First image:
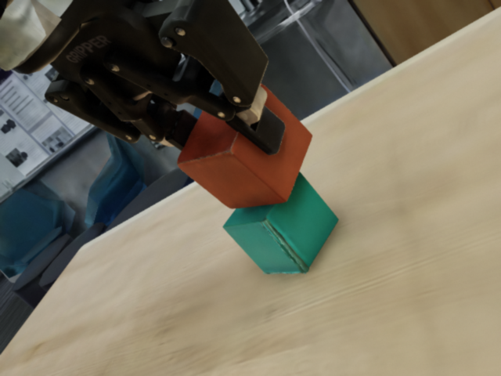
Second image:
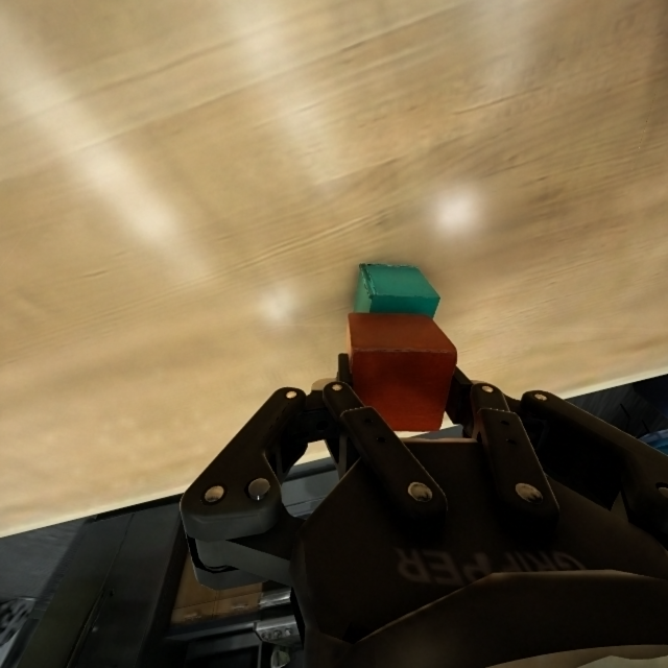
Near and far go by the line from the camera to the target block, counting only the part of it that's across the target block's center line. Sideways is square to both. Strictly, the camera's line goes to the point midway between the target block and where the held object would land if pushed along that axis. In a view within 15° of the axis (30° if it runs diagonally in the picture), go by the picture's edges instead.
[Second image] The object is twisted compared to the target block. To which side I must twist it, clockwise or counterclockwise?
Clockwise

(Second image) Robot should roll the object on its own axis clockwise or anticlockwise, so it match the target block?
clockwise

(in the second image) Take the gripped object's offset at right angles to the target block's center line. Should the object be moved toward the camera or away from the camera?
toward the camera

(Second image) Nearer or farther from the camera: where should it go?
nearer

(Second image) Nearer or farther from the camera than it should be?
farther

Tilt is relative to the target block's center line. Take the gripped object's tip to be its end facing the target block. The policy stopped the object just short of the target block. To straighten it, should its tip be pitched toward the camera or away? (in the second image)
Its tip should be pitched toward the camera.

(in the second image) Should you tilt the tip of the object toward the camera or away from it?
toward

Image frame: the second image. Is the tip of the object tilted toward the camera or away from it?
away

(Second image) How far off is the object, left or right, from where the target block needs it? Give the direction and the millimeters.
14.4 mm left

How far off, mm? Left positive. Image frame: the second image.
14.4 mm
